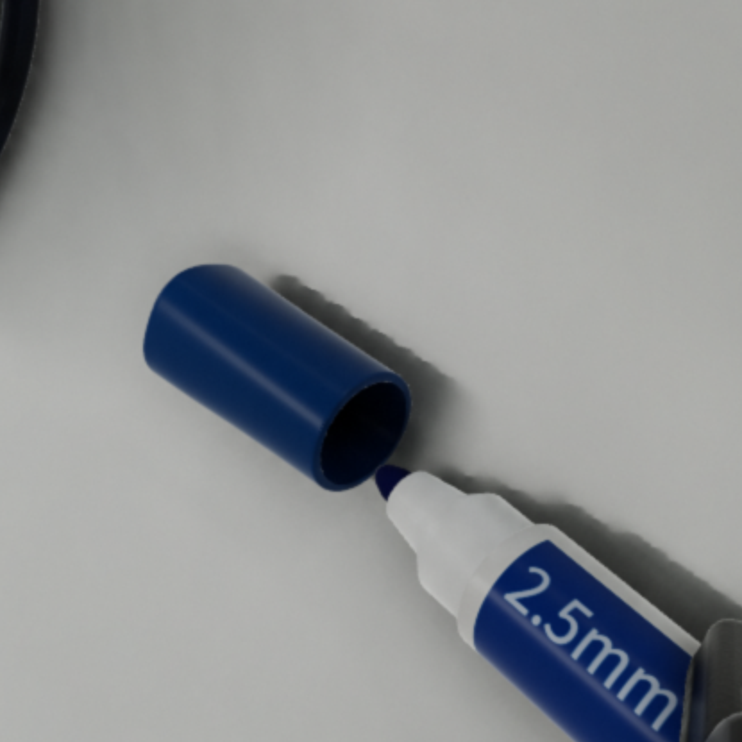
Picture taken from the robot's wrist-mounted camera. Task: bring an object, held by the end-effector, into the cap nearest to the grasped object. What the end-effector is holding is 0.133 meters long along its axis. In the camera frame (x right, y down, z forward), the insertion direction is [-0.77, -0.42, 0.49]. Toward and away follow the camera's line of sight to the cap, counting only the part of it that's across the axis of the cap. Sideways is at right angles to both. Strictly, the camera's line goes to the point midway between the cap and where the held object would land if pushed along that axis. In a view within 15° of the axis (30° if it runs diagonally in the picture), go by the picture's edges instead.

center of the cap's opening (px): (364, 433)
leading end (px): (378, 469)
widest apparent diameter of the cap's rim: 117 px
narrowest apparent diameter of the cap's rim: 64 px
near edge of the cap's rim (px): (337, 414)
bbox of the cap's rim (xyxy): [321, 382, 406, 484]
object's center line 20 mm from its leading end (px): (487, 563)
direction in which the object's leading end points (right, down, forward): [-0.69, -0.44, 0.58]
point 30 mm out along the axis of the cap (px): (553, 562)
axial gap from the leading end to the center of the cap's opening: 3.7 mm
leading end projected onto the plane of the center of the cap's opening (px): (357, 455)
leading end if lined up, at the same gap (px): (386, 448)
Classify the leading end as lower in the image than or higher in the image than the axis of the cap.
lower
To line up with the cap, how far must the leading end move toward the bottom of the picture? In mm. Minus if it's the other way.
-2.5
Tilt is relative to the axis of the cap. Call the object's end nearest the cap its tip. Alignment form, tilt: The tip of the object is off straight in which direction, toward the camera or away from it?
The tip is off straight by 5° away from the camera.
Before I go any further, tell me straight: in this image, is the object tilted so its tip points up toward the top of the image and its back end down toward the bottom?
Yes
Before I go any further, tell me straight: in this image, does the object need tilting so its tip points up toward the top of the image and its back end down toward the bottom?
No
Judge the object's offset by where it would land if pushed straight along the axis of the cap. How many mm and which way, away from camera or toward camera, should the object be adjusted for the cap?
1.4 mm toward the camera.
